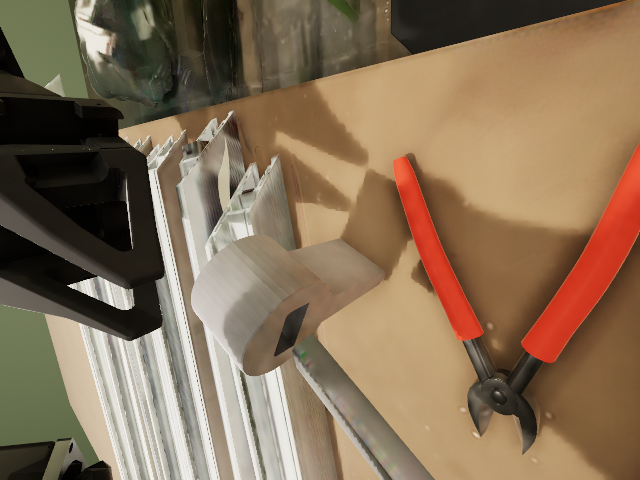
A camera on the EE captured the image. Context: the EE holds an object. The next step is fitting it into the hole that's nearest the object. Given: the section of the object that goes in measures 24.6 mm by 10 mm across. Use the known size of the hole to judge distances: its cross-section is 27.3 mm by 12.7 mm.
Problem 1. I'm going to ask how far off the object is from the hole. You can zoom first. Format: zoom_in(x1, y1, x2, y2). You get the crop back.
zoom_in(200, 180, 490, 470)
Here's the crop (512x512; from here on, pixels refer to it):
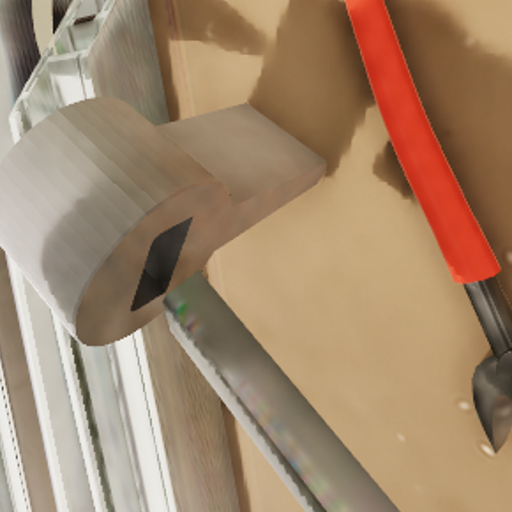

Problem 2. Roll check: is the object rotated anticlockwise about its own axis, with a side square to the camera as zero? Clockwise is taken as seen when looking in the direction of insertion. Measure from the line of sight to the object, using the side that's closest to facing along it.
No

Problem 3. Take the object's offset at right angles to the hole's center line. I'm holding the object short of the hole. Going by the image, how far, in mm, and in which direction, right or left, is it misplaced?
2.0 mm, left

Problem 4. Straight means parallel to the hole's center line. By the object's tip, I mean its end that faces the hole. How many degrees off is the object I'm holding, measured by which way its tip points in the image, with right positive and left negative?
5°

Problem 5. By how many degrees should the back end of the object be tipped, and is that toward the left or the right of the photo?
5°, toward the right.

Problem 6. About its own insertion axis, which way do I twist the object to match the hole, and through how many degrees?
Clockwise, through 27 degrees.

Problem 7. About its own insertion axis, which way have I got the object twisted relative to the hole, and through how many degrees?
Counterclockwise, through 27 degrees.
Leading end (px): (183, 302)
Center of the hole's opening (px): (160, 266)
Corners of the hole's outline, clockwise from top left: (153, 236), (193, 216), (166, 292), (128, 315)
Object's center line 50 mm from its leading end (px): (343, 505)
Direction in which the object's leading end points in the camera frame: [-0.63, -0.59, 0.50]
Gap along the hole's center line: 10.0 mm
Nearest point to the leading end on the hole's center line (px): (188, 295)
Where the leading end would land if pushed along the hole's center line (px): (155, 273)
